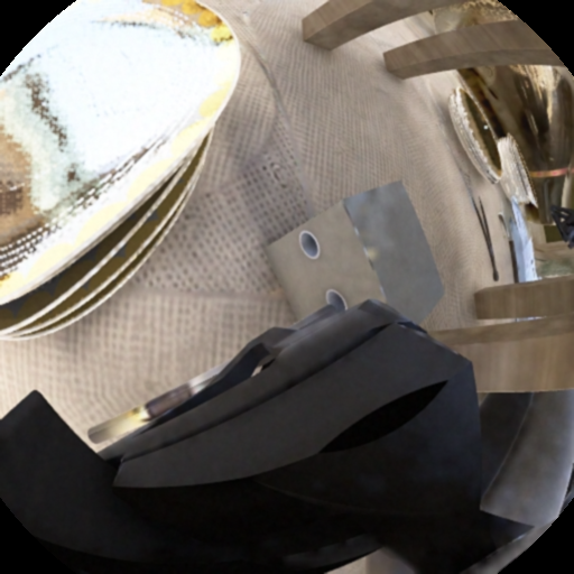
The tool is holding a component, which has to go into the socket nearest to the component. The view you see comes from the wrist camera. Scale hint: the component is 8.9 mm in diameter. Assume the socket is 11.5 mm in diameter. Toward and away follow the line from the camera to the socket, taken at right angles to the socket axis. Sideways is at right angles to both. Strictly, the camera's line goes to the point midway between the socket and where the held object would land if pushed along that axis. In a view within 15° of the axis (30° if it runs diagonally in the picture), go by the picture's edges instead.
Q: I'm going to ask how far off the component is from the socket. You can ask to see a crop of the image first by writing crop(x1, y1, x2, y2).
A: crop(270, 250, 390, 370)
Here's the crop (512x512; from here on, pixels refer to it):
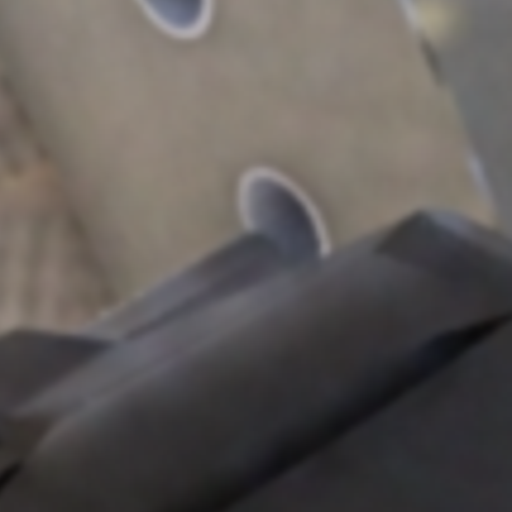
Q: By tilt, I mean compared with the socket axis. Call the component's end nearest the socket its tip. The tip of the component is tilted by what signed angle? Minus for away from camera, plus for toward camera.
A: +10°
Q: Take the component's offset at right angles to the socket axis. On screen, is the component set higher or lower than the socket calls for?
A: lower
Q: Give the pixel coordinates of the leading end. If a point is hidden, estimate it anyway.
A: [278, 259]
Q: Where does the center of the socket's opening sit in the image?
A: [281, 224]
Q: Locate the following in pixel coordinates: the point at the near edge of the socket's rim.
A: [305, 206]
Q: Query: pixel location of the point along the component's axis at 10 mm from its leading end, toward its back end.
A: [202, 306]
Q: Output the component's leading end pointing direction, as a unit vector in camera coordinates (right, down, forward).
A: [0.86, -0.46, 0.24]
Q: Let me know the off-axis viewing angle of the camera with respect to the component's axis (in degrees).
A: 69
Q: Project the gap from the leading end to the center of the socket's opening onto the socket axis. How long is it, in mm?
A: 3.0 mm
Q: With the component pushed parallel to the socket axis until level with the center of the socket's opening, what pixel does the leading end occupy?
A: [297, 246]
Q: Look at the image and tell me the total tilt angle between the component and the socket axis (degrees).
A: 11
